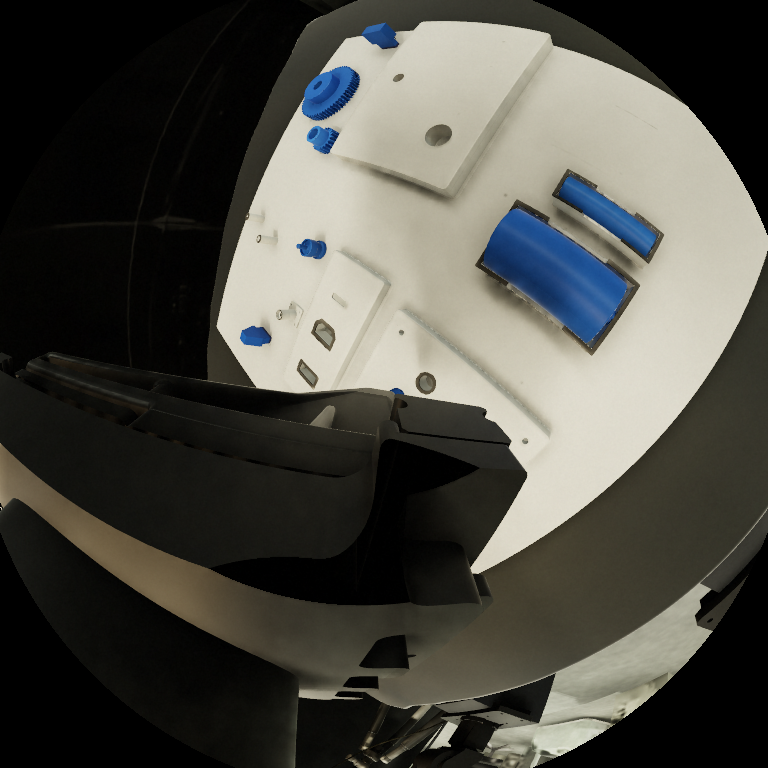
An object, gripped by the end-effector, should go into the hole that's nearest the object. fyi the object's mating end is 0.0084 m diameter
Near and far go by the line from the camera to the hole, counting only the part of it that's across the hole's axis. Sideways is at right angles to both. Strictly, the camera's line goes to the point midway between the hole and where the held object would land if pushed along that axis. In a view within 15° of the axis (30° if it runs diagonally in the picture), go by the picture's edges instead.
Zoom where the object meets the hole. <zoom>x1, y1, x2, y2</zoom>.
<zoom>360, 340, 460, 440</zoom>
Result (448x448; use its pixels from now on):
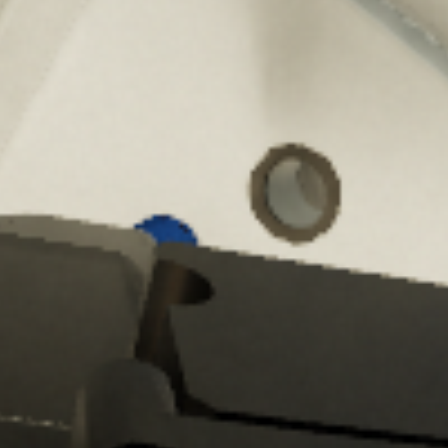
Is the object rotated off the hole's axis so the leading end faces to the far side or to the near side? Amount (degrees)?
Unclear from this view: probably between 17° to the near side and 17° to the far side. I'd look again from closer, or from another side.
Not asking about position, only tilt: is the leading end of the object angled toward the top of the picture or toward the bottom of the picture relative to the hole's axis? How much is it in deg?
Can't tell exactly from this view: probably between 15° up and 18° down. I'd look again from closer, or from another side.
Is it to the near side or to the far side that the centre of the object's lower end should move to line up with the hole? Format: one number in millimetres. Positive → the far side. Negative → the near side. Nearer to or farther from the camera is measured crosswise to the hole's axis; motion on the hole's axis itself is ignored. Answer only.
-3
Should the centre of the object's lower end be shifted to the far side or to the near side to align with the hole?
near side
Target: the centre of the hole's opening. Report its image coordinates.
(294, 194)
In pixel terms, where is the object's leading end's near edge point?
(198, 236)
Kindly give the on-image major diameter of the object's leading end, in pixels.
77 px
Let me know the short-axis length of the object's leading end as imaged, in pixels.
68 px
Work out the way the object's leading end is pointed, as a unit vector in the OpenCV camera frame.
[0.42, -0.24, 0.88]
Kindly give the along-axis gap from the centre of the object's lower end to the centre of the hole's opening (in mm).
26 mm
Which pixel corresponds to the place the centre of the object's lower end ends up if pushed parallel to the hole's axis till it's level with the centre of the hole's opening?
(276, 204)
